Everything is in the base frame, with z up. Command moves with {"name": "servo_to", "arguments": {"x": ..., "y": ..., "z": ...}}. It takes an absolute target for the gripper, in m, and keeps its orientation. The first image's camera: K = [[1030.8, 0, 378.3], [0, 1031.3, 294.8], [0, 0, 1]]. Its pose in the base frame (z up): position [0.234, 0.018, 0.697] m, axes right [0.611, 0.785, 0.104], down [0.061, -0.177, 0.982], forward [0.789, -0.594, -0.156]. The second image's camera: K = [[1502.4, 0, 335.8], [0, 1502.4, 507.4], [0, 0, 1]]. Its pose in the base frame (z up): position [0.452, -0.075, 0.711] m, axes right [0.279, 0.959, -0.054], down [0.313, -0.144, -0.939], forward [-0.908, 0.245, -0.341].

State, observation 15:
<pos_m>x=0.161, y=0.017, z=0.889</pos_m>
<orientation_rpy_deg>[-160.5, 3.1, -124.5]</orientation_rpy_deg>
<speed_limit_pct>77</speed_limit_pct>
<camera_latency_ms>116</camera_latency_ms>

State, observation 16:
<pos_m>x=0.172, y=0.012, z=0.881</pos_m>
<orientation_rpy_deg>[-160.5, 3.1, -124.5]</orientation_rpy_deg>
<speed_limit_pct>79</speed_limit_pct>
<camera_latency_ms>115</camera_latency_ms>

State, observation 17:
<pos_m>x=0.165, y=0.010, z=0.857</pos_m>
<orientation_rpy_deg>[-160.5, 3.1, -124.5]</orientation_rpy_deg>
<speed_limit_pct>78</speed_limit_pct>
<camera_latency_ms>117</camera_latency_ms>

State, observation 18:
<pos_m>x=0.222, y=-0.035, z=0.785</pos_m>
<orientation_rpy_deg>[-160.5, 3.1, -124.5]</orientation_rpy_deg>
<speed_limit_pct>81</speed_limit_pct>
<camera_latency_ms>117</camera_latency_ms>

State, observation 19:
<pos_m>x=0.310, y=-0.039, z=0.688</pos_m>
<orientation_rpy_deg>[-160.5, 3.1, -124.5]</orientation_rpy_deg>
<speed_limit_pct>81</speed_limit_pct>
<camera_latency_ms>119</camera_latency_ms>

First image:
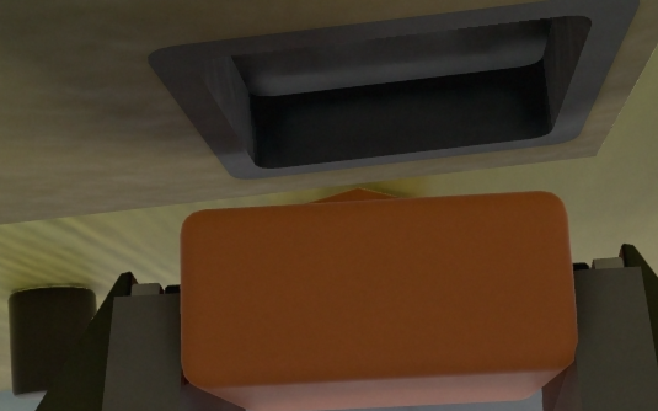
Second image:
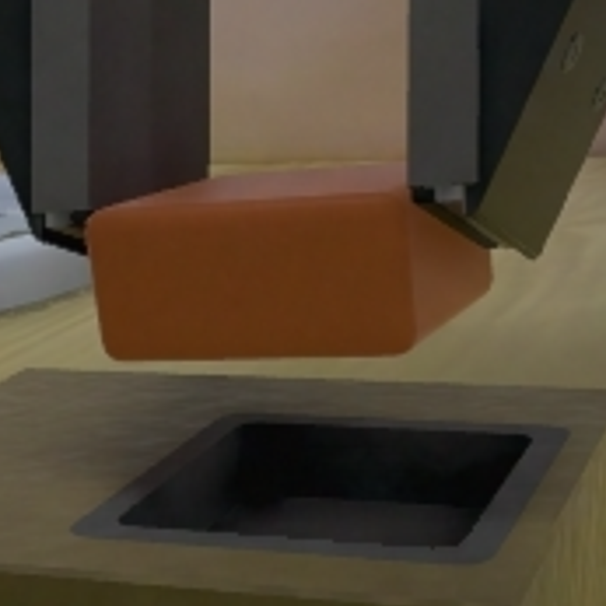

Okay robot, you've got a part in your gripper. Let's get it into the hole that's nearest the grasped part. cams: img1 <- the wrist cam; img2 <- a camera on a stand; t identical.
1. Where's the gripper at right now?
x=0.310, y=-0.039, z=0.688

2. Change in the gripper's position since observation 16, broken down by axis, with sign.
x=0.138, y=-0.051, z=-0.193

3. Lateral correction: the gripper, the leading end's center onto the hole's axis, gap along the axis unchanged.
{"name": "servo_to", "arguments": {"x": 0.315, "y": -0.038, "z": 0.688}}

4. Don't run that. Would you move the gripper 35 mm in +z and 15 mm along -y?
{"name": "servo_to", "arguments": {"x": 0.310, "y": -0.054, "z": 0.723}}
